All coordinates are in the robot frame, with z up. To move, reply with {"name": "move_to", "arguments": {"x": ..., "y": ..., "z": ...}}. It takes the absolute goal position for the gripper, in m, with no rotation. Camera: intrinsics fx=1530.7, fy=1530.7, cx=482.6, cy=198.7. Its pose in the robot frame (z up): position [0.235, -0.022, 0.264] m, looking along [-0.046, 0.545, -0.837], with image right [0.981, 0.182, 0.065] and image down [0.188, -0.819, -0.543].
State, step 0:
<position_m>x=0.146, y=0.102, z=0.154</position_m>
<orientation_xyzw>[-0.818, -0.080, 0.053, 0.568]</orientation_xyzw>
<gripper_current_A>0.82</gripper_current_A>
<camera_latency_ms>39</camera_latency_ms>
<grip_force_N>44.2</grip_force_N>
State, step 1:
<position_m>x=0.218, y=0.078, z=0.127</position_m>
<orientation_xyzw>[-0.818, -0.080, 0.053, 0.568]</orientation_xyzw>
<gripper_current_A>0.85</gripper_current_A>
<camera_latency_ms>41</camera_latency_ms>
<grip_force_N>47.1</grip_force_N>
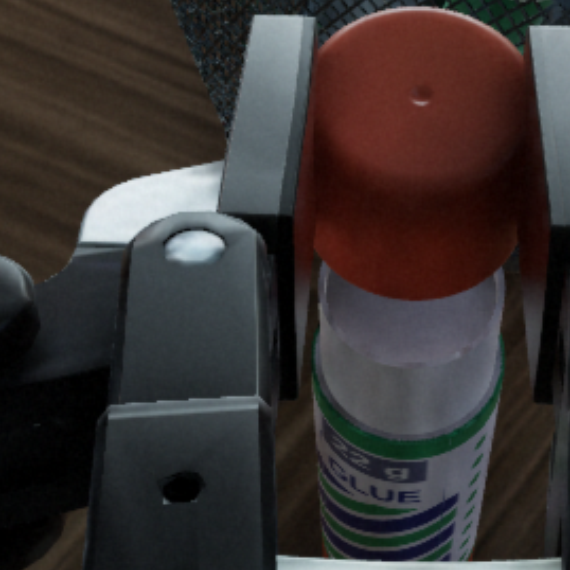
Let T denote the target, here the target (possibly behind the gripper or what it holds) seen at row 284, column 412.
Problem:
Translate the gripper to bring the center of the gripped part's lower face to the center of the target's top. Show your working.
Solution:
Now at x=0.218, y=0.078, z=0.127
Move by x=0.001, y=-0.003, z=-0.014
x: 0.218 + 0.001 = 0.219
y: 0.078 - 0.003 = 0.075
z: 0.127 - 0.014 = 0.113
Final answer: {"name": "move_to", "arguments": {"x": 0.219, "y": 0.075, "z": 0.113}}

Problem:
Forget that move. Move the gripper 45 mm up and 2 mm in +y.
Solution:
{"name": "move_to", "arguments": {"x": 0.218, "y": 0.080, "z": 0.172}}

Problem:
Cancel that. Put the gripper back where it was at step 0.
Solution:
{"name": "move_to", "arguments": {"x": 0.146, "y": 0.102, "z": 0.154}}
